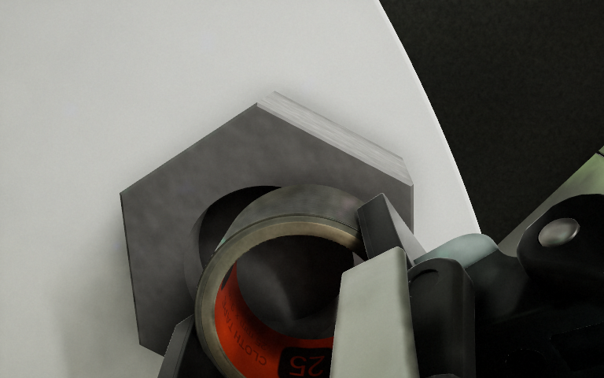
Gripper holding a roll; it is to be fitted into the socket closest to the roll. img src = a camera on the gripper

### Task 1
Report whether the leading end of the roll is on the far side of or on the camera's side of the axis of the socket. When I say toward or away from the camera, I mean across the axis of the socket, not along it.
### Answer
camera's side
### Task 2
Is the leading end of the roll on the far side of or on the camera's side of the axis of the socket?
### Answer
camera's side
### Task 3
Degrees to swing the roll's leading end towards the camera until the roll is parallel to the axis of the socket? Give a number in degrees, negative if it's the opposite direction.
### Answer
1
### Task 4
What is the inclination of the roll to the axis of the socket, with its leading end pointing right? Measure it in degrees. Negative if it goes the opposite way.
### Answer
0
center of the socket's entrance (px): (268, 269)
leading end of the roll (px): (308, 272)
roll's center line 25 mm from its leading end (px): (301, 317)
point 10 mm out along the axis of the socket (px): (262, 284)
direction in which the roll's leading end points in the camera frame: [0.07, -0.24, 0.97]
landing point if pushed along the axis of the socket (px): (311, 259)
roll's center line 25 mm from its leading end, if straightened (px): (300, 318)
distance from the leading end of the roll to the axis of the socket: 12.0 mm
